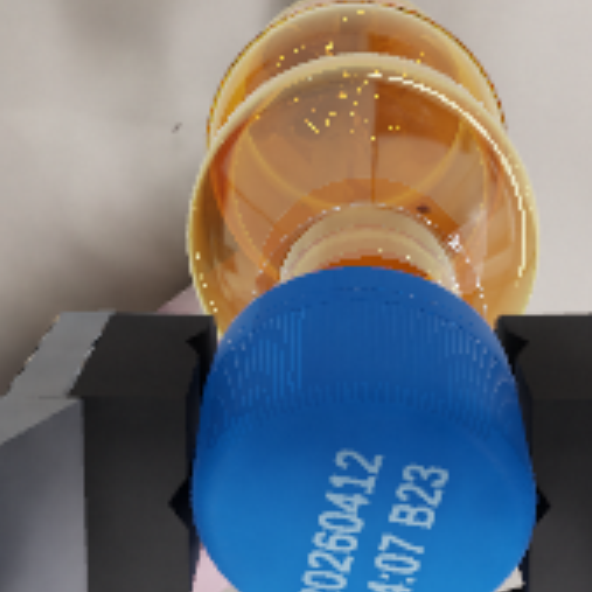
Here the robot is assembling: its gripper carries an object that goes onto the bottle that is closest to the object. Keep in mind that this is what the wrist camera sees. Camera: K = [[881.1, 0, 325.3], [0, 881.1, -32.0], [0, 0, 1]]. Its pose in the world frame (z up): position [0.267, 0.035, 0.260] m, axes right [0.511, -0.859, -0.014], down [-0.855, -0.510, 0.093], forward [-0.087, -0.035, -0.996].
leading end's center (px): [360, 387]
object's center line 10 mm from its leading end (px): [361, 480]
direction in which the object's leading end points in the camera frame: [0.02, -0.32, 0.95]
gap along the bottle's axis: 32 mm
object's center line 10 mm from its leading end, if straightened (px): [363, 455]
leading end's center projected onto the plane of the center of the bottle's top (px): [353, 247]

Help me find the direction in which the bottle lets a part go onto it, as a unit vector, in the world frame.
[0.00, 0.00, -1.00]

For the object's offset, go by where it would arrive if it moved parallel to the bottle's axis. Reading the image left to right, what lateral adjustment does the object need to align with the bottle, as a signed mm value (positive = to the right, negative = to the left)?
+1 mm

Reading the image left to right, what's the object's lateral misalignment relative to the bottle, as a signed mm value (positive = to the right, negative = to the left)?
-1 mm

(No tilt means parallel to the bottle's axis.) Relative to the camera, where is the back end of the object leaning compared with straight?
Away from the camera

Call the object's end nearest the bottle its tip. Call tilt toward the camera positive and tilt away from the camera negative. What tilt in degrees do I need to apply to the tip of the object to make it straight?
-14°

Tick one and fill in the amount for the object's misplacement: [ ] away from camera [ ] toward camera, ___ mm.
Toward camera, 11 mm

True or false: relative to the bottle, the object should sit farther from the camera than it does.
True

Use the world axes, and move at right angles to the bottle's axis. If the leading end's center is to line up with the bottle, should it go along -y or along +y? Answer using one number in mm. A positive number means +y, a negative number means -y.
-8
